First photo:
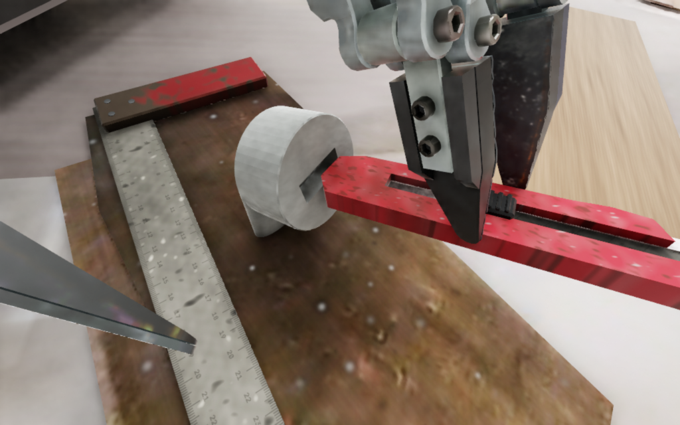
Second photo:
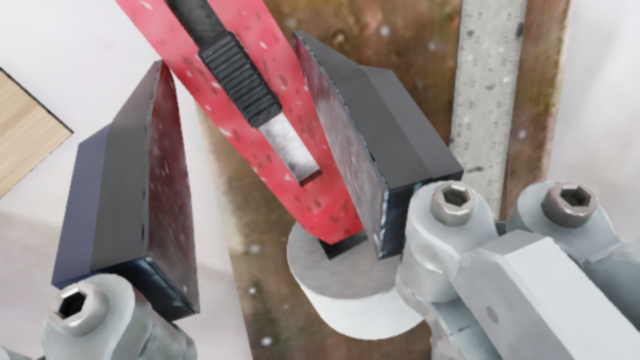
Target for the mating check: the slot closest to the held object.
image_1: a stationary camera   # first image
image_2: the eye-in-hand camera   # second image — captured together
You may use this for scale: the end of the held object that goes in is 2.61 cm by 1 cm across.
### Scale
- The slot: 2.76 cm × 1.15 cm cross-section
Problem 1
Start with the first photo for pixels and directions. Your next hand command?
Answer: Swing the held object's rear end 10° closer to the camera, pivoting on its leading end. Turn it 4° counterclockwise, as seen from its rear end. Then push it straight in.
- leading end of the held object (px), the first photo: [327, 176]
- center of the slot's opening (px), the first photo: [321, 175]
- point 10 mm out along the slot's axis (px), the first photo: [338, 180]
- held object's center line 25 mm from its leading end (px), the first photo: [378, 190]
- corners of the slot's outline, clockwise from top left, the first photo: [334, 147], [340, 165], [307, 203], [299, 185]
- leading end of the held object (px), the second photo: [354, 224]
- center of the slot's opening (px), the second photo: [356, 231]
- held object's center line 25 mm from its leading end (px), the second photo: [320, 175]
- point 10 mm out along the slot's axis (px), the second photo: [349, 213]
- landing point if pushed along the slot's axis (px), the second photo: [357, 231]
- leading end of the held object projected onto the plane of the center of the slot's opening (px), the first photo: [321, 175]
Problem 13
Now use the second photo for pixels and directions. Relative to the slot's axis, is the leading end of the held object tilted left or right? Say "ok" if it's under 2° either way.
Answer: right
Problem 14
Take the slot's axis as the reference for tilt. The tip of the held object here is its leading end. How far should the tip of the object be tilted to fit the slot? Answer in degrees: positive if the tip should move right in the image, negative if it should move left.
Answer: -9°
